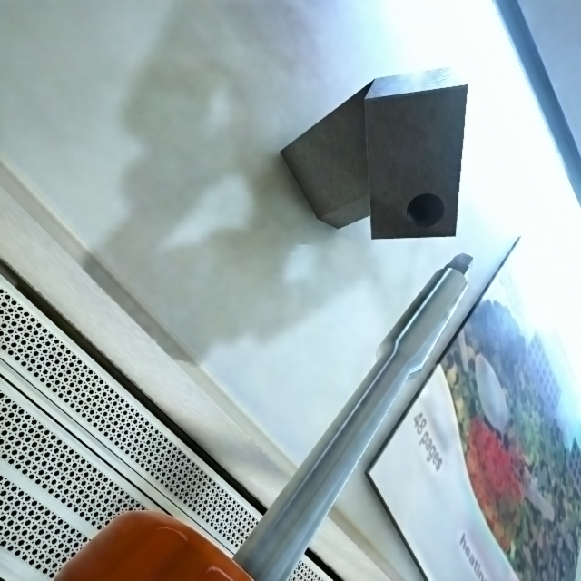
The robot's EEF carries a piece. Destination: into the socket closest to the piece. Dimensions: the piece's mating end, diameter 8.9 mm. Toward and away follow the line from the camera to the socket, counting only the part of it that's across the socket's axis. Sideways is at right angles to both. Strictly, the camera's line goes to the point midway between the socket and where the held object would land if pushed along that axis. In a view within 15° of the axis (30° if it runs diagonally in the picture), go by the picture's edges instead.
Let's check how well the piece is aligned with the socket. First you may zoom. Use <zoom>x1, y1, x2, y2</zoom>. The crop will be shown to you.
<zoom>340, 100, 540, 300</zoom>
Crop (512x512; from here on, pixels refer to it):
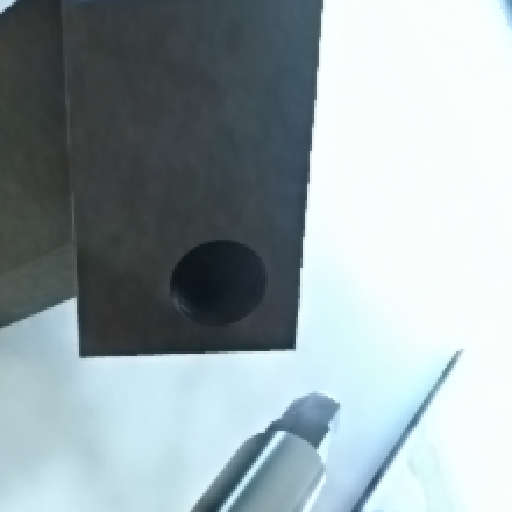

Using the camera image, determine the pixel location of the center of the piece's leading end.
(325, 399)

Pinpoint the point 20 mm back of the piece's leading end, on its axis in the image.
(282, 464)

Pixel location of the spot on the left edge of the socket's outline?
(170, 295)

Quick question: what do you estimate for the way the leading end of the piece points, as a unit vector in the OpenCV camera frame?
[0.56, -0.40, 0.72]

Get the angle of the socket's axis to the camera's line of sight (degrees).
23°

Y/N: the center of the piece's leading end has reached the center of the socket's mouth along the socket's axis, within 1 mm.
Yes

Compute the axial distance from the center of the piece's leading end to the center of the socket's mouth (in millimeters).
0.4 mm

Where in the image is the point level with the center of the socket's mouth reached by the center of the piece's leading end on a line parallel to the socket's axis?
(325, 398)

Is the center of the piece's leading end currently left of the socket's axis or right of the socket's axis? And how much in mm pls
Right, 9.0 mm

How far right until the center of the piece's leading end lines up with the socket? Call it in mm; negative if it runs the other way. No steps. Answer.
-9.0

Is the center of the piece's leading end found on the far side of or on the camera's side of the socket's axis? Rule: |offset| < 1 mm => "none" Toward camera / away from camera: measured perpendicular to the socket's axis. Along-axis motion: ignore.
Far side

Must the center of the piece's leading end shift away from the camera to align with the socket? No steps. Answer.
No

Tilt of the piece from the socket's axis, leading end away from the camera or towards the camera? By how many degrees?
Away, 13°

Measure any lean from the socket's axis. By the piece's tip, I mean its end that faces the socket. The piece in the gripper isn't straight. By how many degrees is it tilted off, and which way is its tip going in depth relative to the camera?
13°, tip away from the camera

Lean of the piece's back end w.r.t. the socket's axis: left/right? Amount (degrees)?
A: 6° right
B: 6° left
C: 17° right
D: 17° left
D

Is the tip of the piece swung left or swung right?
It's swung right.

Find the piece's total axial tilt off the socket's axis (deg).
21°
